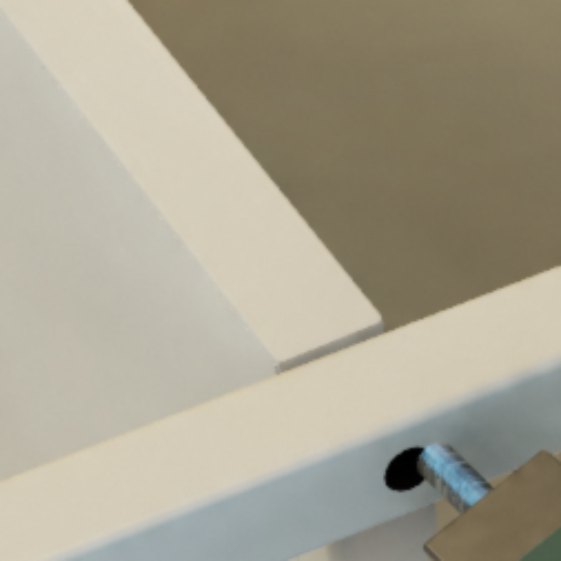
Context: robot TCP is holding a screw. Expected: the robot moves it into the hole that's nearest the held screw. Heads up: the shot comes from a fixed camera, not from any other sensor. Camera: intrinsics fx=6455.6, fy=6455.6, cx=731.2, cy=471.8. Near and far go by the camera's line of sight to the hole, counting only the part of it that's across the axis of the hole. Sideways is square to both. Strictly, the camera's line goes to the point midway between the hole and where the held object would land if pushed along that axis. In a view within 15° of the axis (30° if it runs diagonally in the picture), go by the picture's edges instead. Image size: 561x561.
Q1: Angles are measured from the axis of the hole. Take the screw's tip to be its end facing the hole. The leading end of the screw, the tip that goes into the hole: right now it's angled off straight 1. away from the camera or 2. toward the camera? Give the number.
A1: 1

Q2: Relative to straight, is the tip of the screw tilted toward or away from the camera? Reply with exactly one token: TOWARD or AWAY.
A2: AWAY

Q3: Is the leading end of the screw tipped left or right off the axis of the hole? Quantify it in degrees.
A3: Left, 4.8 degrees

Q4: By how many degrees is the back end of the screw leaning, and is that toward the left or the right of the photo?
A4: 4.8°, toward the right.
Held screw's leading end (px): (432, 457)
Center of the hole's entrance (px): (409, 468)
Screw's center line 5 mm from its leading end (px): (453, 478)
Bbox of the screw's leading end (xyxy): [414, 439, 451, 476]
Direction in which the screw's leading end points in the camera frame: [-0.51, -0.47, 0.72]

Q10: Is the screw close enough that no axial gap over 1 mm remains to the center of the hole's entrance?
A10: Yes
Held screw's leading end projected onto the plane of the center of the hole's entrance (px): (430, 454)
